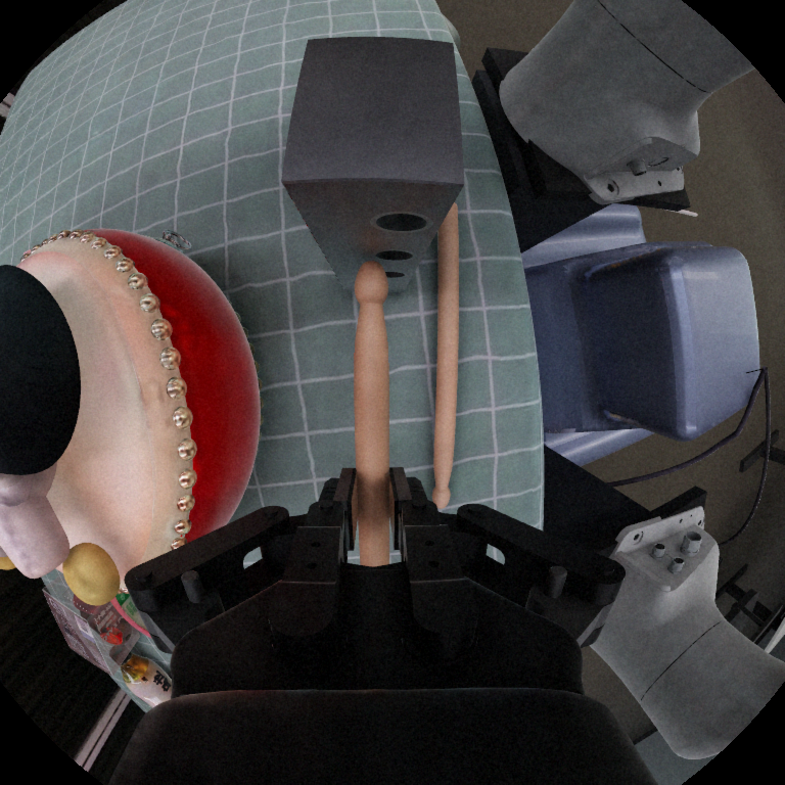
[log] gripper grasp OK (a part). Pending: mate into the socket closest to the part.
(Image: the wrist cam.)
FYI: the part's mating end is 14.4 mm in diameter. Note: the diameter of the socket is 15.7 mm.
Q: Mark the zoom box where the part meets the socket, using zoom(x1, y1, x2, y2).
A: zoom(300, 220, 470, 390)
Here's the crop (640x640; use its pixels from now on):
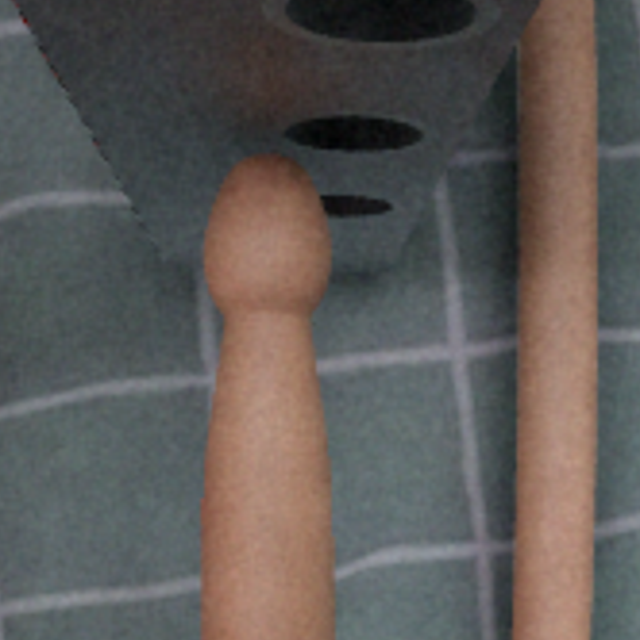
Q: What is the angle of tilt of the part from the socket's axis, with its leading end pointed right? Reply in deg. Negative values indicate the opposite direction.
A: -1
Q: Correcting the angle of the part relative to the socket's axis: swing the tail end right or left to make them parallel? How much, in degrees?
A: left, 1°
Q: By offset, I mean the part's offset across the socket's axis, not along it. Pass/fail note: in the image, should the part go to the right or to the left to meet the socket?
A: To the right
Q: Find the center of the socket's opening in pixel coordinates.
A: [353, 134]
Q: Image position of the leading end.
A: [268, 156]
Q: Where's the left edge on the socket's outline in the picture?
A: [283, 133]
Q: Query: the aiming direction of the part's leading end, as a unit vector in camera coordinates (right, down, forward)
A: [0.00, -0.99, -0.15]
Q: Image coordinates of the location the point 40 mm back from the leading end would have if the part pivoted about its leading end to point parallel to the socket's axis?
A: [260, 506]
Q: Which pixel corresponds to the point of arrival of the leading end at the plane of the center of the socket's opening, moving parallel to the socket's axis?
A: [269, 131]
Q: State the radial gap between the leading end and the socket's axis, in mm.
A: 9.5 mm
